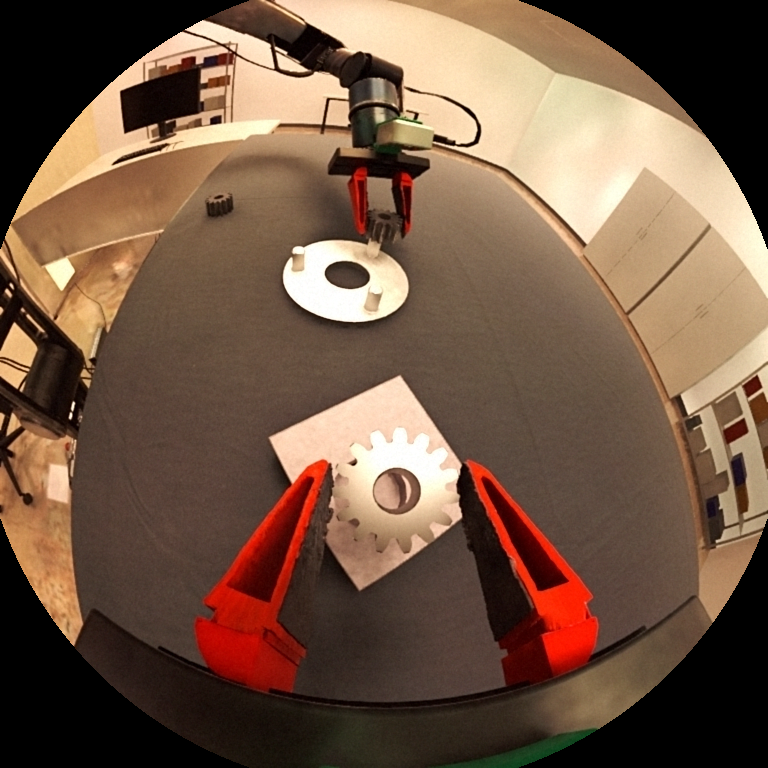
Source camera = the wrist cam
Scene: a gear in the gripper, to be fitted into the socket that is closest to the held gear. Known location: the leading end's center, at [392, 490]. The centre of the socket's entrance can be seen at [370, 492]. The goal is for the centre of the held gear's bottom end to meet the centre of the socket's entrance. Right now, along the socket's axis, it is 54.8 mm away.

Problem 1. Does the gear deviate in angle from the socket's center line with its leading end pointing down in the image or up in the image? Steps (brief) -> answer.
Leading end at [392, 490]
20 mm back along its center line: [395, 490]
If it were straight, that would be at [407, 483]
The difference has a component of 7.0 px down in the image
At about 2.84 px/mm, that's 7.0 / 2.84 = 2.5 mm
Its back end leans asin(2.5 / 20) = 7° that way, so its leading end points up in the image
=> Up
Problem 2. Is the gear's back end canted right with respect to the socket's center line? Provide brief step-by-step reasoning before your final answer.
Leading end at [392, 490]
20 mm back along its center line: [395, 490]
If it were straight, that would be at [407, 483]
The difference has a component of 11.1 px left
At about 2.81 px/mm, that's 11.1 / 2.81 = 4.0 mm
Its back end leans asin(4.0 / 20) = 12° that way, so its leading end points right
=> No
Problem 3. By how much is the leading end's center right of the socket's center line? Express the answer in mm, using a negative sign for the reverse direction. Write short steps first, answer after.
Leading end at [392, 490], socket at [370, 492]
Gap along the axis ≈ 54.8 mm
Pushed straight in, it lands at [368, 501]
Its miss has a component of 2.2 px left
Scale that way ≈ 1.66 px/mm
Offset = 2.2 / 1.66 = 1.3 mm
=> -1.3
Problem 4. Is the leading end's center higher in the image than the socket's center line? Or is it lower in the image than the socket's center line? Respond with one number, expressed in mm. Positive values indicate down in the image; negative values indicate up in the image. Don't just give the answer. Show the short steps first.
Leading end at [392, 490], socket at [370, 492]
Gap along the axis ≈ 54.8 mm
Pushed straight in, it lands at [368, 501]
Its miss has a component of 9.4 px down in the image
Scale that way ≈ 1.63 px/mm
Offset = 9.4 / 1.63 = 5.8 mm
=> +5.8
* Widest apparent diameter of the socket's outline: 75 px
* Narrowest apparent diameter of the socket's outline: 72 px
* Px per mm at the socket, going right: 1.6
